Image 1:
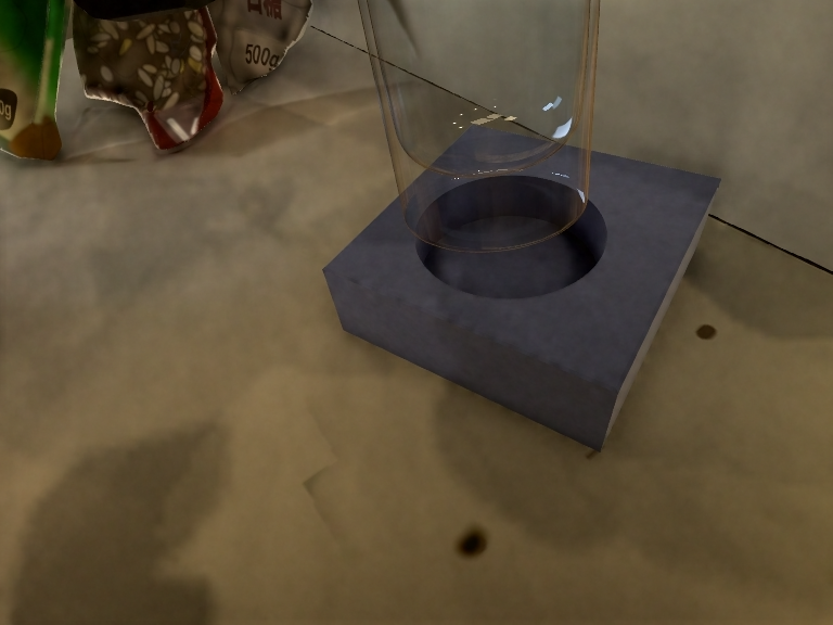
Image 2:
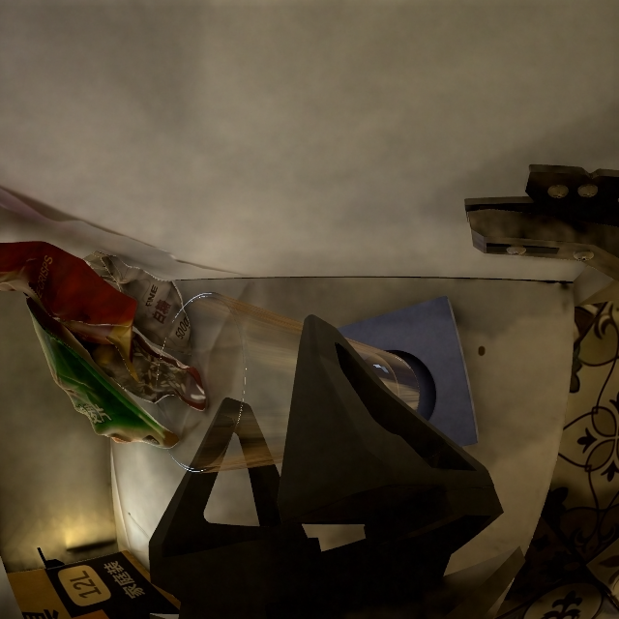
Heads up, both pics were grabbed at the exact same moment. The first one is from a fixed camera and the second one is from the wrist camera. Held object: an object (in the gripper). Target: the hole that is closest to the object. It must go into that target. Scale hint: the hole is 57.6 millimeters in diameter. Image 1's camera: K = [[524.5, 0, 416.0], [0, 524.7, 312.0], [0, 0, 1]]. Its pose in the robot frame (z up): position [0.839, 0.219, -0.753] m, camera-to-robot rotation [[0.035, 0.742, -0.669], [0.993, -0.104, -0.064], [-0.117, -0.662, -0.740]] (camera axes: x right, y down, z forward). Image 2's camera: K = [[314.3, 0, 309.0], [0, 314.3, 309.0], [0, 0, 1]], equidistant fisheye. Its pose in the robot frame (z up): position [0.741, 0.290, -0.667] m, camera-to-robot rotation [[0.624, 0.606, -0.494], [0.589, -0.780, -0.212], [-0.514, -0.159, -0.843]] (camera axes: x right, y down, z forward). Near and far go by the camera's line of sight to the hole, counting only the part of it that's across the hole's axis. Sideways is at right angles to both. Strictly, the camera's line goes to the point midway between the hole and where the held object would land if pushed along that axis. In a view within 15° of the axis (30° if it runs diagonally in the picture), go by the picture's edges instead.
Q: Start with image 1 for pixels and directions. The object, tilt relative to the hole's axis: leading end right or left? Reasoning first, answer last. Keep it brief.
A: Leading end at [493, 208]
50 mm back along its center line: [479, 25]
If it were straight, that would be at [491, 34]
The difference has a component of 13.0 px left
At about 4.2 px/mm, that's 13.0 / 4.2 = 3.1 mm
Its back end leans asin(3.1 / 50) = 4° that way, so its leading end points right
Answer: Right

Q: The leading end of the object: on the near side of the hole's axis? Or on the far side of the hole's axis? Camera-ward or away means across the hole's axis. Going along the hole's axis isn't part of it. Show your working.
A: Image 1: leading end at [493, 208], hole at [508, 229]
Image 2: leading end at [379, 396], hole at [390, 395]
Let g be the gap along the axis, d the offset away from image 1's camera, and s the offset to the right in image 1
s ≈ -4.5 mm
In image 1 it looks 6.7 mm out along the axis: 0.77 g + 0.64 d + 0.01 s = 6.7
In image 2 it looks -2.0 mm across the axis (down is positive): -0.94 d - 0.35 s = -2.0
Solving: g = 5.6 mm, d = 3.8 mm
Answer: Far side

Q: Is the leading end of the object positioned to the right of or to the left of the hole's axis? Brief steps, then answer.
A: Leading end at [493, 208], hole at [508, 229]
Gap along the axis ≈ 5.5 mm
Pushed straight in, it lands at [493, 222]
Its miss has a component of 14.6 px left
Scale that way ≈ 3.28 px/mm
Offset = 14.6 / 3.28 = 4.5 mm
Answer: Left

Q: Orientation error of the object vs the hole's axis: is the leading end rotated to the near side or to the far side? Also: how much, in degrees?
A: Near side, 10°
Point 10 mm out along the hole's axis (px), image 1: [508, 203]
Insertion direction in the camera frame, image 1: [0.12, 0.66, 0.74]
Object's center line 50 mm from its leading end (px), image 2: [331, 393]
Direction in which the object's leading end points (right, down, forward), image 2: [0.64, 0.24, 0.73]
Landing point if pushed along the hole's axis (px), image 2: [381, 395]

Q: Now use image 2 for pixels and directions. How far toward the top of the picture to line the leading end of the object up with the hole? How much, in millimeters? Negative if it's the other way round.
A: -1.9

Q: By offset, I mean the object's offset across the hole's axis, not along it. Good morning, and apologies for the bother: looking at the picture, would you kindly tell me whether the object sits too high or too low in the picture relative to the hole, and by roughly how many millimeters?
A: Too high, by 1.9 mm

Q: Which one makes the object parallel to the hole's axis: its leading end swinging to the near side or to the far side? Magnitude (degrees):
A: Far side, 7°

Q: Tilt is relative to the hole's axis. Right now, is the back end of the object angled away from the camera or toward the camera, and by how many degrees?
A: Away from the camera, 7 degrees
